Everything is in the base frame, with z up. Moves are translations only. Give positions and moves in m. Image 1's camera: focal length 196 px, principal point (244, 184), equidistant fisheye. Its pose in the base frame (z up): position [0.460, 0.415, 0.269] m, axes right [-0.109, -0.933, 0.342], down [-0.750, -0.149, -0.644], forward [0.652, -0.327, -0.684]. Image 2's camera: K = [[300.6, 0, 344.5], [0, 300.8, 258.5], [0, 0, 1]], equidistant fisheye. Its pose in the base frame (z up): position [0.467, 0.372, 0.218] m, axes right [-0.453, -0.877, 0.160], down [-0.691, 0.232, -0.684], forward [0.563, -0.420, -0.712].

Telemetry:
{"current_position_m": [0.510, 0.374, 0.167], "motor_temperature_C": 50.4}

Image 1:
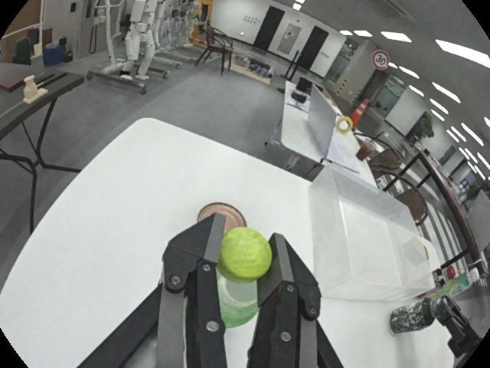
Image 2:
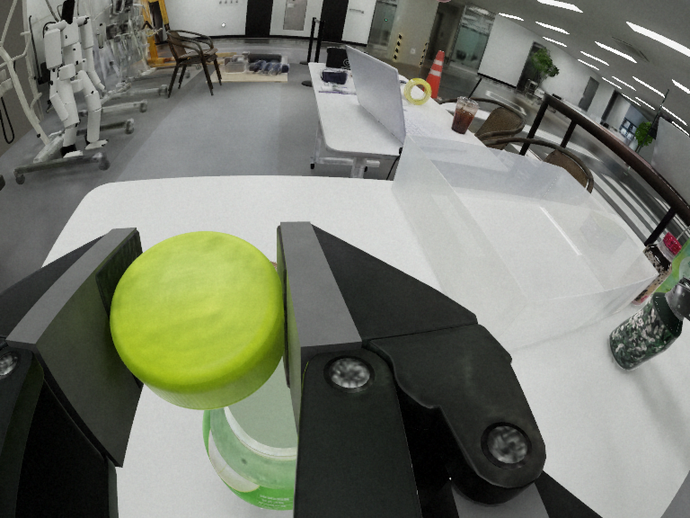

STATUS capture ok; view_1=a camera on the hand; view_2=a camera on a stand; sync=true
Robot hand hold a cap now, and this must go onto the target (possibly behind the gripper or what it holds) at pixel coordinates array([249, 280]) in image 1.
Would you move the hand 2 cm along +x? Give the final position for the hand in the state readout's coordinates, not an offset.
[0.530, 0.374, 0.167]
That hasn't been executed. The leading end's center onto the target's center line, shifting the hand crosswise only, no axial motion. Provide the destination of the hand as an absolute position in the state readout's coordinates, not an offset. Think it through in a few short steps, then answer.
Now at [0.510, 0.374, 0.167]
Move by [-0.009, -0.011, 0.000]
x: 0.510 - 0.009 = 0.501
y: 0.374 - 0.011 = 0.363
z: 0.167 + 0.000 = 0.167
Answer: [0.501, 0.363, 0.167]
